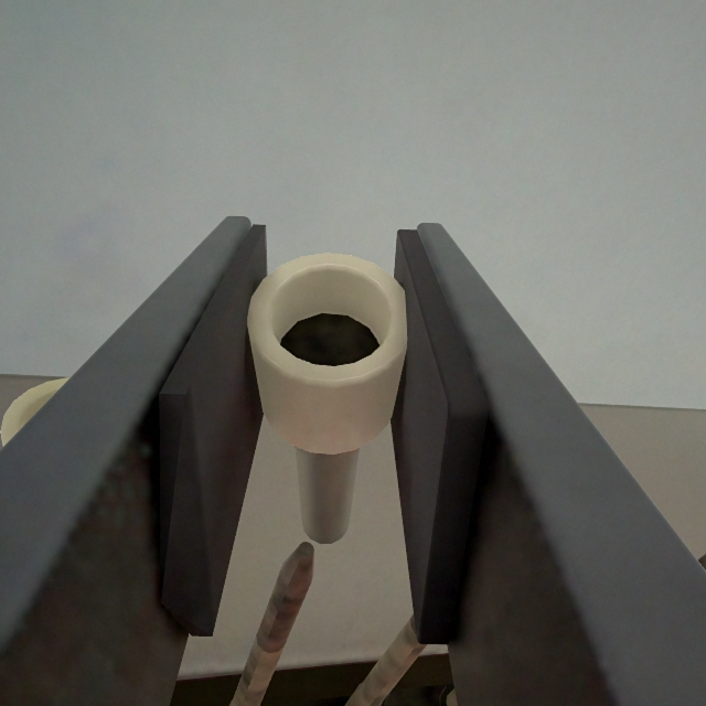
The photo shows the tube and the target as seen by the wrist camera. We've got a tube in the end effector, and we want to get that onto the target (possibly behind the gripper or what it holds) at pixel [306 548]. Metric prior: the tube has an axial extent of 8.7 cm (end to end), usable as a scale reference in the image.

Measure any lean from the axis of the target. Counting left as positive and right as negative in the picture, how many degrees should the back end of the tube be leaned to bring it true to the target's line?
-6°
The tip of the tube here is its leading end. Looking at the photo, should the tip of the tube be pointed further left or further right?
It should be pointed further left.
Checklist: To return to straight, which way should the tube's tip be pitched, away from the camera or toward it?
The tip should be pitched 19° toward the camera.
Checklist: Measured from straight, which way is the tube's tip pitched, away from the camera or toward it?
The tip is pitched 19° away from the camera.
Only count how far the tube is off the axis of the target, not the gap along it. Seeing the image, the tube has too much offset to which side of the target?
The right
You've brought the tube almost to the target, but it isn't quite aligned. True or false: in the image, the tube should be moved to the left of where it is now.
True
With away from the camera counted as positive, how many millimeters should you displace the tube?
-7 mm
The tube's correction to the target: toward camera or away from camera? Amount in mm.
Toward camera, 7 mm.
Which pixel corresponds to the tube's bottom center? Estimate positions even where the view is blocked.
(325, 520)
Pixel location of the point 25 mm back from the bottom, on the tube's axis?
(326, 484)
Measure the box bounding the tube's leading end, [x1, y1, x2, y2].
[301, 497, 349, 543]
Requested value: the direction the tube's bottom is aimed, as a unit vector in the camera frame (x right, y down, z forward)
[-0.05, 0.55, 0.83]
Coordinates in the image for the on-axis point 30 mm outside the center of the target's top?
(334, 477)
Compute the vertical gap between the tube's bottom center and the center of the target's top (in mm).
5
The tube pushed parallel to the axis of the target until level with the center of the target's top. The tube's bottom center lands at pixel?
(321, 530)
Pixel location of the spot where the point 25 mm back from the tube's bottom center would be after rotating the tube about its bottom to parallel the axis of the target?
(350, 458)
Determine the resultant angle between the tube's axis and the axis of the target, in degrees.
20
